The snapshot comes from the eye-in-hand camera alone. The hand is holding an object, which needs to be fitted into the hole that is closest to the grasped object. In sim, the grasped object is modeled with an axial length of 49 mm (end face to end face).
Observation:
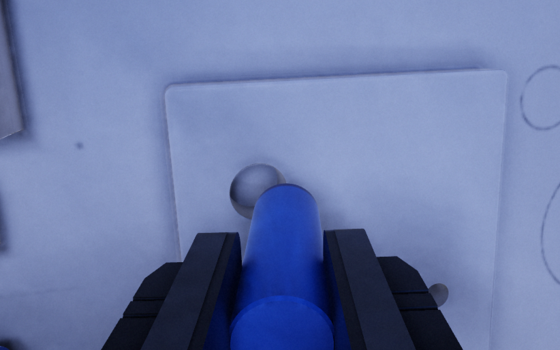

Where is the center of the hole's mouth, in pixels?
(259, 192)
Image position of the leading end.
(286, 213)
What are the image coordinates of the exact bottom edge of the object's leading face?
(286, 243)
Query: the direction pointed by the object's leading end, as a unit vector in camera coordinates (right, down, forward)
[0.00, -0.29, 0.96]
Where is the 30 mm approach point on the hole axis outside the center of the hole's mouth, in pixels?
(282, 227)
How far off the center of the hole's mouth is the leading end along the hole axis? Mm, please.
21.4 mm
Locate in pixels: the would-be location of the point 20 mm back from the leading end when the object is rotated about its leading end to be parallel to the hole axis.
(308, 243)
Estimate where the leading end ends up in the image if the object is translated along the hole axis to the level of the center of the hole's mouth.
(269, 190)
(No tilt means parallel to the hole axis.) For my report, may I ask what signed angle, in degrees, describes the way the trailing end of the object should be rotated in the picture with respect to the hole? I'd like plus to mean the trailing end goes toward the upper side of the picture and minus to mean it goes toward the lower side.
+4°
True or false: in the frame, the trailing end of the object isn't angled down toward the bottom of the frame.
False
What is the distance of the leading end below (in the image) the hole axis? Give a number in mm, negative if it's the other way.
-0.3
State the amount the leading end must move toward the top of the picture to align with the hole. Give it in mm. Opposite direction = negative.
-0.3
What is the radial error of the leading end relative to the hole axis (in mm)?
2.9
